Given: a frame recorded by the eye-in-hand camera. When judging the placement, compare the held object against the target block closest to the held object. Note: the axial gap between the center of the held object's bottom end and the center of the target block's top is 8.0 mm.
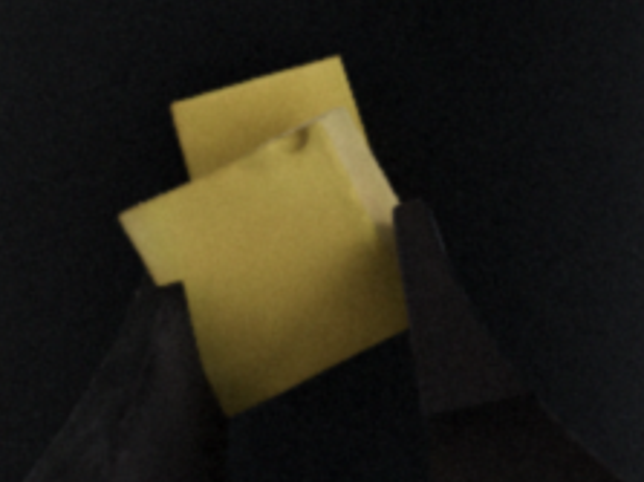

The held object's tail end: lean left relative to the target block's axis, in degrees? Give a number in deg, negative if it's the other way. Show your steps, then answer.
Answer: Lower end at (309, 231)
30 mm back along its center line: (275, 266)
If it were straight, that would be at (305, 223)
The difference has a component of 29.7 px left
At about 6.66 px/mm, that's 29.7 / 6.66 = 4.5 mm
Its tail end leans asin(4.5 / 30) = 9° that way, so its lower end points right
Answer: 9

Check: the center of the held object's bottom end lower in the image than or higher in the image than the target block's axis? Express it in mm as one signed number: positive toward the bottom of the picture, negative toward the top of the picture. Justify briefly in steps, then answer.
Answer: Lower end at (309, 231), target block at (279, 163)
Gap along the axis ≈ 8.0 mm
Pushed straight on, it lands at (310, 232)
Its miss has a component of 69.4 px toward the bottom of the picture
Scale that way ≈ 5.25 px/mm
Offset = 69.4 / 5.25 = 13.2 mm
Answer: 13.2

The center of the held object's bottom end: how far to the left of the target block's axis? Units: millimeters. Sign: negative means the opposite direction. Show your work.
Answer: Lower end at (309, 231), target block at (279, 163)
Gap along the axis ≈ 8.0 mm
Pushed straight on, it lands at (310, 232)
Its miss has a component of 31.5 px right
Scale that way ≈ 5.28 px/mm
Offset = 31.5 / 5.28 = 6.0 mm
Answer: -6.0

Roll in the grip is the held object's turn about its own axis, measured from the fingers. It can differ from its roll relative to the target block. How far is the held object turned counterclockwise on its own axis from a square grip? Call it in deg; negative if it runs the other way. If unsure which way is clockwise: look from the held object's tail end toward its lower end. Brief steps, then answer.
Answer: Across its lower end, its midline runs from (263, 147) to (355, 313)
Square in the fingers, that would run from (284, 139) to (334, 321)
So it's rolled about 14° counterclockwise
Answer: 14

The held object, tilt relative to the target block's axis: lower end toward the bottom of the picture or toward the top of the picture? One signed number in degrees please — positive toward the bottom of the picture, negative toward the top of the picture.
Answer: -12

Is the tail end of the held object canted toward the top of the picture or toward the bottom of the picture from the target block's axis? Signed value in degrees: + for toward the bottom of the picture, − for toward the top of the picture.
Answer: 12

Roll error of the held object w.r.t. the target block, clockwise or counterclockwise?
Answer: counterclockwise

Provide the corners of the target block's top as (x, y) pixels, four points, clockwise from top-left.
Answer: (168, 101), (341, 53), (391, 224), (216, 275)

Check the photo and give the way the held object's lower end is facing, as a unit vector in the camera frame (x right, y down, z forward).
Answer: [0.11, -0.12, 0.99]

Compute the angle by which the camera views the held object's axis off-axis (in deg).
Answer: 14
